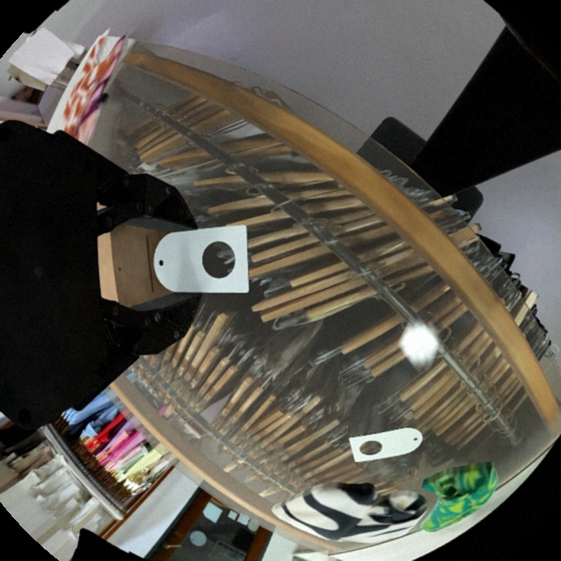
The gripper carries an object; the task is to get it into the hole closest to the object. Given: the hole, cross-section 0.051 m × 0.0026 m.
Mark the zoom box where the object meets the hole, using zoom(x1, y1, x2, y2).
zoom(120, 180, 300, 360)
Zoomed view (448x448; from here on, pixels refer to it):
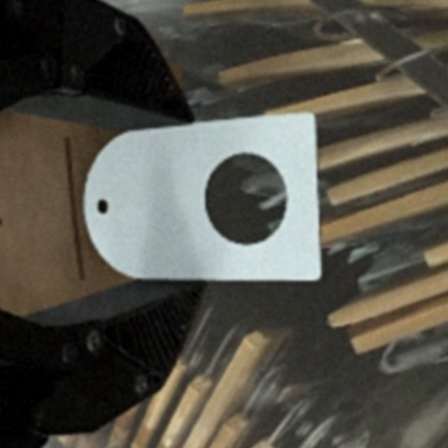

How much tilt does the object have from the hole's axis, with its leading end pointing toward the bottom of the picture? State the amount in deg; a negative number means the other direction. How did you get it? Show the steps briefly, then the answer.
Leading end at (85, 207)
50 mm back along its center line: (204, 201)
If it were straight, that would be at (196, 199)
The difference has a component of 2.1 px toward the bottom of the picture
At about 3.19 px/mm, that's 2.1 / 3.19 = 0.7 mm
Its rear end leans asin(0.7 / 50) = 1° that way, so its leading end points toward the top of the picture
=> -1

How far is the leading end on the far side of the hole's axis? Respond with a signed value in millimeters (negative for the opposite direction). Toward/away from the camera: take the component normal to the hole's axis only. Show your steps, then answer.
Leading end at (85, 207), hole at (73, 208)
Gap along the axis ≈ 1.5 mm
Pushed straight in, it lands at (82, 207)
Its miss has a component of 9.0 px to the far side
Scale that way ≈ 1.99 px/mm
Offset = 9.0 / 1.99 = 4.5 mm
=> 4.5

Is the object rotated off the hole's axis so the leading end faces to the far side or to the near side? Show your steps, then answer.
Leading end at (85, 207)
50 mm back along its center line: (204, 201)
If it were straight, that would be at (196, 199)
The difference has a component of 8.1 px to the far side
At about 1.82 px/mm, that's 8.1 / 1.82 = 4.5 mm
Its rear end leans asin(4.5 / 50) = 5° that way, so its leading end points to the near side
=> Near side

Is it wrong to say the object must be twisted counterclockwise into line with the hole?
No
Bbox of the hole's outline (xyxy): [64, 135, 85, 281]
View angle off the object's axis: 49°
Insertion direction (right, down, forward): [-0.96, 0.01, 0.29]
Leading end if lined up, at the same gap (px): (76, 208)
